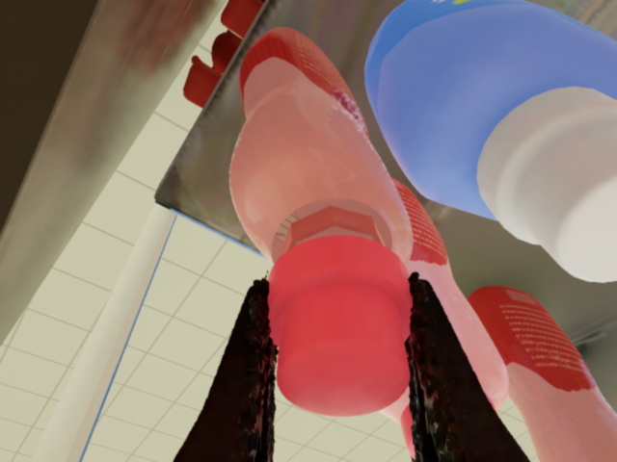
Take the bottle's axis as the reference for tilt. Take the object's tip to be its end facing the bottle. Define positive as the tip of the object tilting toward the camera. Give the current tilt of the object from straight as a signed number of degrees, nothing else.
3
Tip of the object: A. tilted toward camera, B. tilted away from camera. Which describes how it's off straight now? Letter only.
A
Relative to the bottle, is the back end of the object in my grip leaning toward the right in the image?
No
